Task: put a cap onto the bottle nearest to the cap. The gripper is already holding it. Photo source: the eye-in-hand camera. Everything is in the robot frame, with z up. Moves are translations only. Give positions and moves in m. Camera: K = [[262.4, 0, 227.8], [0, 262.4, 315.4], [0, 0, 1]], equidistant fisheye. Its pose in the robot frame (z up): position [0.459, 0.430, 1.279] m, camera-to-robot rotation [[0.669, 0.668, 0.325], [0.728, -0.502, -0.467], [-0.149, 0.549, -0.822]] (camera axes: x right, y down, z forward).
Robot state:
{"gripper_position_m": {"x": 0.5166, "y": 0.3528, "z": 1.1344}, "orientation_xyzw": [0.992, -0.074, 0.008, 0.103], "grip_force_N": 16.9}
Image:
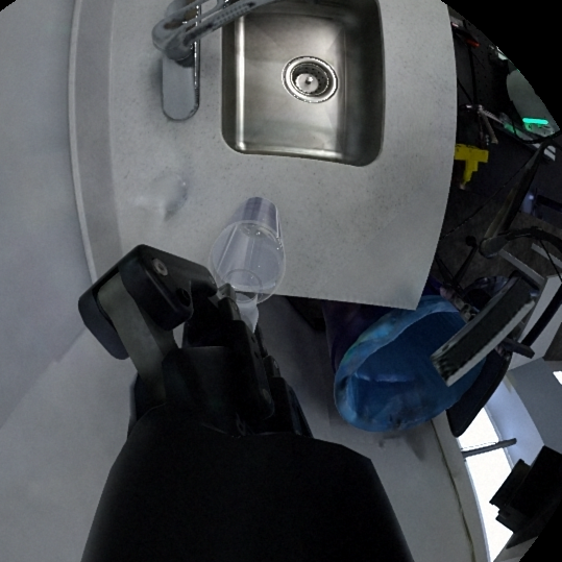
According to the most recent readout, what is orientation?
[0.992, -0.074, 0.008, 0.103]
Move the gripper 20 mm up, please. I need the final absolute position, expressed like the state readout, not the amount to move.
{"x": 0.5166, "y": 0.3528, "z": 1.1544}
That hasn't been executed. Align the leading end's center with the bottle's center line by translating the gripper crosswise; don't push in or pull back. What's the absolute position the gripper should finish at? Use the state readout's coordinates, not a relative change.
{"x": 0.5164, "y": 0.3527, "z": 1.1344}
